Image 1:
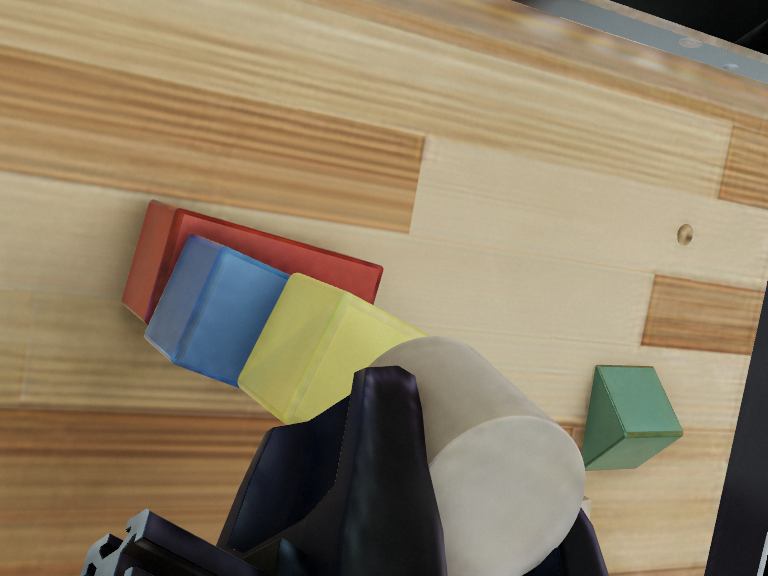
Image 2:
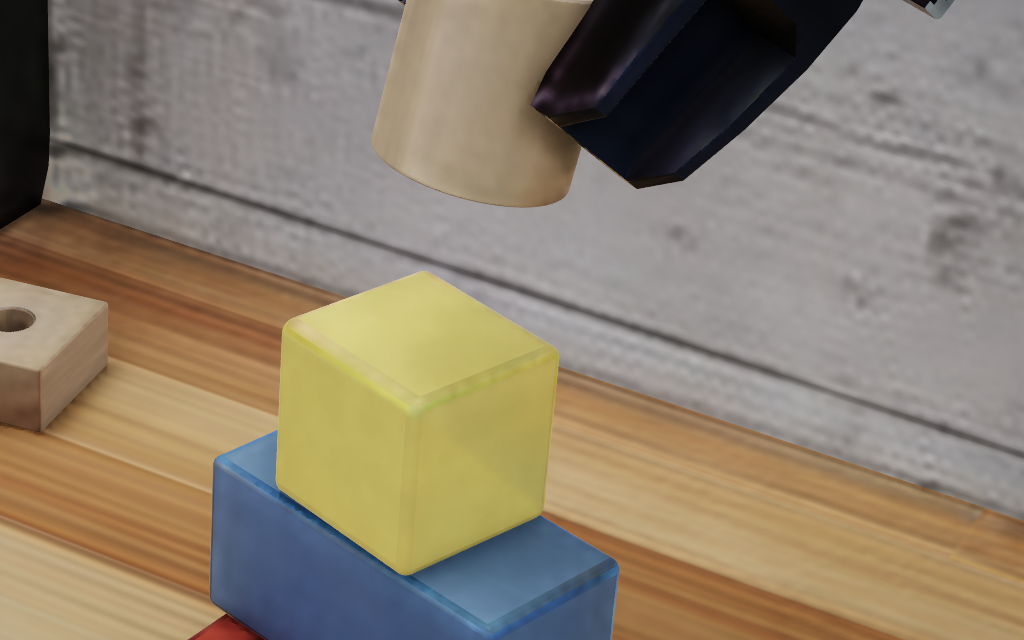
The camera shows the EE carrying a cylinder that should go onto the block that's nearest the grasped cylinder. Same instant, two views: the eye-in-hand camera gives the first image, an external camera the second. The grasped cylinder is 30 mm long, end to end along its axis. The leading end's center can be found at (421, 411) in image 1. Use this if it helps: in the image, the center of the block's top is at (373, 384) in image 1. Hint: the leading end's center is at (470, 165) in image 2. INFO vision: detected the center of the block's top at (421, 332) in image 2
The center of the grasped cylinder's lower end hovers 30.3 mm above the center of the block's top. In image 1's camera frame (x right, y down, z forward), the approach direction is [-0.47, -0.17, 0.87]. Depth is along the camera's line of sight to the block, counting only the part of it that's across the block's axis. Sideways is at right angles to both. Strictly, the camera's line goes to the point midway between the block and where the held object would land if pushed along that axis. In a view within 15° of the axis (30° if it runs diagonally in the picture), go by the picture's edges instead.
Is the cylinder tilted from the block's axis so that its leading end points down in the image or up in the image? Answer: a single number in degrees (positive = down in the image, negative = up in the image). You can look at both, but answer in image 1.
-12
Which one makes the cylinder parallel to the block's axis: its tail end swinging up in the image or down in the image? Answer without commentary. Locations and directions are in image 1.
up
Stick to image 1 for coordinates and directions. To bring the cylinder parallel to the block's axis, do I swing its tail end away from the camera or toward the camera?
away
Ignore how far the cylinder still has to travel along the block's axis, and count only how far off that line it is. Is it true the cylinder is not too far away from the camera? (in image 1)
Yes
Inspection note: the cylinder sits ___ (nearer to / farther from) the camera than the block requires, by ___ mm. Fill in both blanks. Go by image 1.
Nearer to, 8 mm
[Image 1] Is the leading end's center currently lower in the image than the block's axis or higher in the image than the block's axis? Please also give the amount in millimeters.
0 mm
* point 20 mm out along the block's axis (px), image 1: (423, 412)
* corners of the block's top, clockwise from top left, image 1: (347, 292), (457, 350), (398, 471), (282, 422)
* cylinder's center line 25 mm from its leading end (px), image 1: (485, 487)
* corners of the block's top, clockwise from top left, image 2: (279, 318), (426, 264), (563, 346), (415, 406)
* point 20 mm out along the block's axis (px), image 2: (430, 209)
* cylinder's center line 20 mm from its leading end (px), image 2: (506, 30)
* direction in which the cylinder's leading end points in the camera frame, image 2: [-0.25, 0.89, 0.38]
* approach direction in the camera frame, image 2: [-0.08, 0.87, 0.49]
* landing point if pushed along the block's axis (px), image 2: (455, 355)
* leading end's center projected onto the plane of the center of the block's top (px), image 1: (344, 368)
